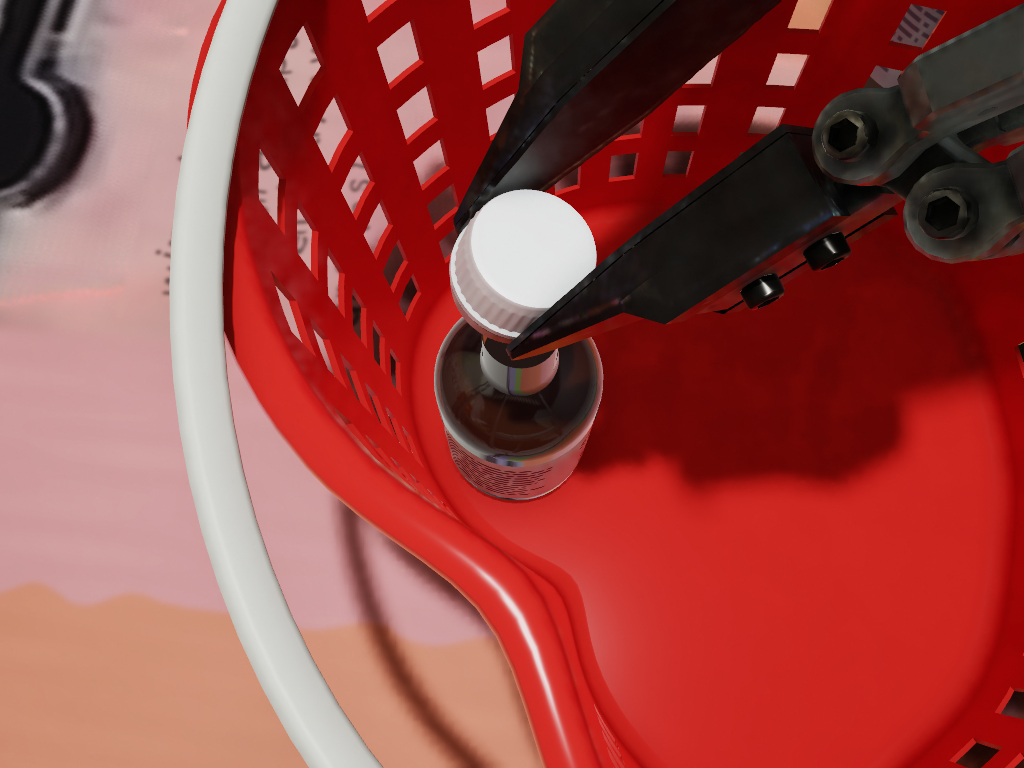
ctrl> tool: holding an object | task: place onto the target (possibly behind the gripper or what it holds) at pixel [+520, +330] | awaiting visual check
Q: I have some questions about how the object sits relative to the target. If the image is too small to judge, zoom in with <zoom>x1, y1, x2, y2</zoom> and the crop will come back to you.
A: <zoom>360, 160, 600, 400</zoom>
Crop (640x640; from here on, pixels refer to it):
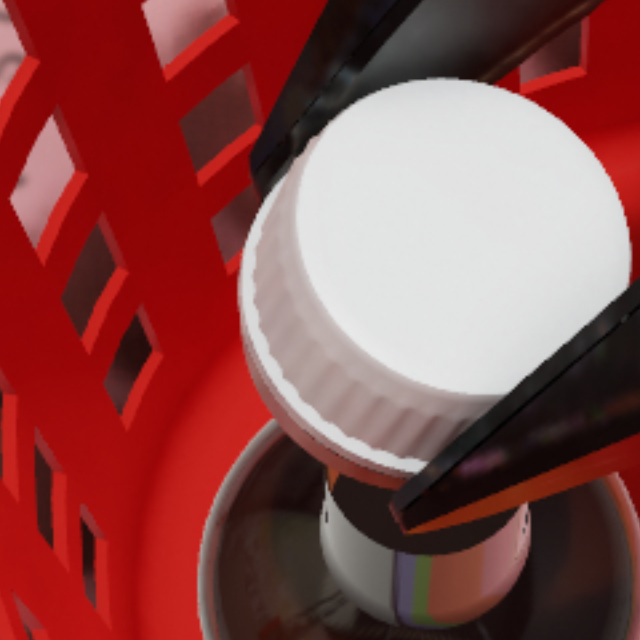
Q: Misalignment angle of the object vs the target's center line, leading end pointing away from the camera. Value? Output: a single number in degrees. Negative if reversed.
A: -1.5
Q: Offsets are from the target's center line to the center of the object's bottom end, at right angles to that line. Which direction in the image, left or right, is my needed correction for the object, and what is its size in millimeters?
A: Right, 1.9 mm
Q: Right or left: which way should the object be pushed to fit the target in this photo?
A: It should be pushed to the right.
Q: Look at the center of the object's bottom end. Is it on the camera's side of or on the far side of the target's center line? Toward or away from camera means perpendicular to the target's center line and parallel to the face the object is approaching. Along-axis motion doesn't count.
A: far side
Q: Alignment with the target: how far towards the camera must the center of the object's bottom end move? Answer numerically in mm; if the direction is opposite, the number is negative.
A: 3.5
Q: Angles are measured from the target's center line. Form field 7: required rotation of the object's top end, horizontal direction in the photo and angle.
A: Left, 13.6°
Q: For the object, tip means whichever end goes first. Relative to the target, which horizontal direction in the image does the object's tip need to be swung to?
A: Right
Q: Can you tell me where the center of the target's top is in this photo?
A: (428, 454)
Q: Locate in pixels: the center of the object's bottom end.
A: (402, 337)
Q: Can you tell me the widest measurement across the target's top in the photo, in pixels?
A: 214 px
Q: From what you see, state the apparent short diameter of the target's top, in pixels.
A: 198 px
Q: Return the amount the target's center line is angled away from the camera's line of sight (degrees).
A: 20.4°
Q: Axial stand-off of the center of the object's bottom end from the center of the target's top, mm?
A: 11.7 mm
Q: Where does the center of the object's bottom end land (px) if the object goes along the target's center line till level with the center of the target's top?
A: (401, 404)
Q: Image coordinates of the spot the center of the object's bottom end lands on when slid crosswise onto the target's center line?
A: (431, 390)
